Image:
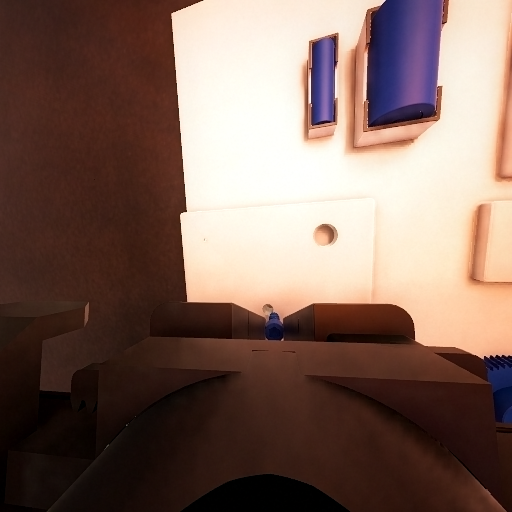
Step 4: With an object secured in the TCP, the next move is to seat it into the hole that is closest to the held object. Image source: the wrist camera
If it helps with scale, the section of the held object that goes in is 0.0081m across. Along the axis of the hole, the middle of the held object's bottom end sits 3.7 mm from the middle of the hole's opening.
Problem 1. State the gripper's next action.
Tilt the object's rear end 6° to the left and 9° further from the camera, pivoting on its leading end. Move the object 7.0 mm to the left and 2.2 mm nearer to the camera. Then slide it straight in.
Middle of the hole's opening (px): [267, 309]
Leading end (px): [274, 317]
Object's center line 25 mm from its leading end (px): [274, 330]
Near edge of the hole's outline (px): [269, 304]
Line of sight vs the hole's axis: 26°
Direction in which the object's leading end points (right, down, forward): [0.10, 0.00, 1.00]
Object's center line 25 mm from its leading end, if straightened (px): [268, 334]
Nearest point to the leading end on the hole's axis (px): [266, 311]
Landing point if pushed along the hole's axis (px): [274, 315]
